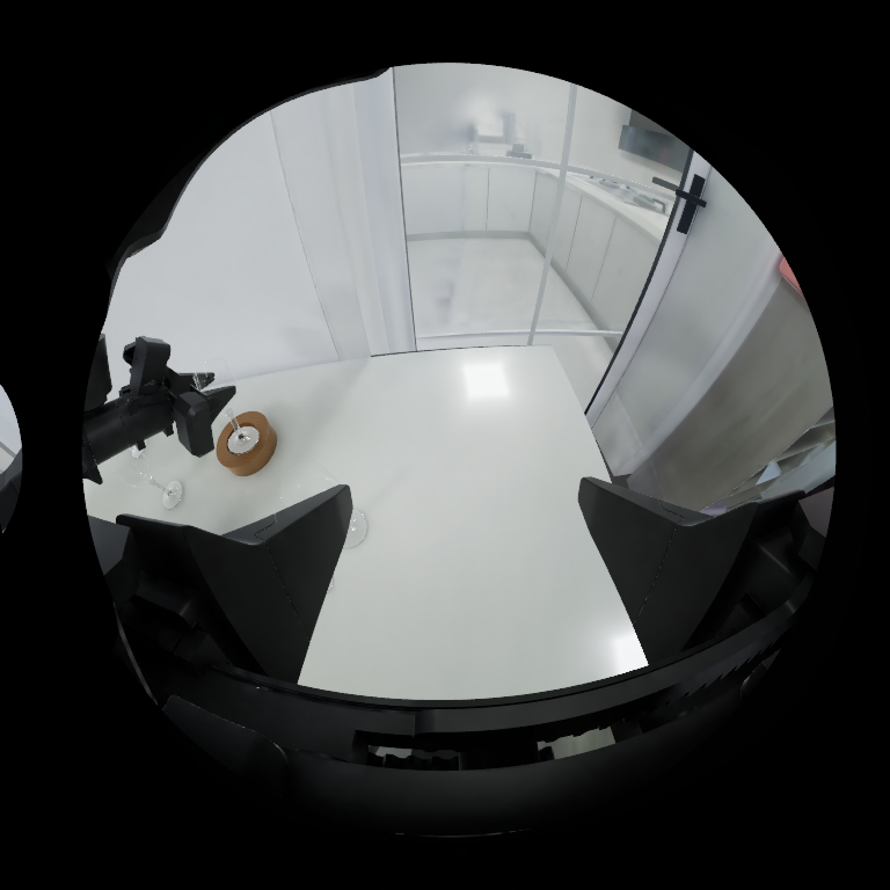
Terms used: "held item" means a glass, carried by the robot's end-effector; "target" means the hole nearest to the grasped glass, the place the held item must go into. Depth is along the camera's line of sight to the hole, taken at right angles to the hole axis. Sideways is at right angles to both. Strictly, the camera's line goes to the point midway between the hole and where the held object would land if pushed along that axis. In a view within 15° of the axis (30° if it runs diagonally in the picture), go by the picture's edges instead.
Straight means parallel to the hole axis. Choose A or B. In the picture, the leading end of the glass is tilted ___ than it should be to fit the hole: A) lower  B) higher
A

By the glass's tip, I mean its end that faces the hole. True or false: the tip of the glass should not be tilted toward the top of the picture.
False

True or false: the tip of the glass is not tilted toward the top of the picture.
True

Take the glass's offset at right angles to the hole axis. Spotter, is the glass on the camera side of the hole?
Yes
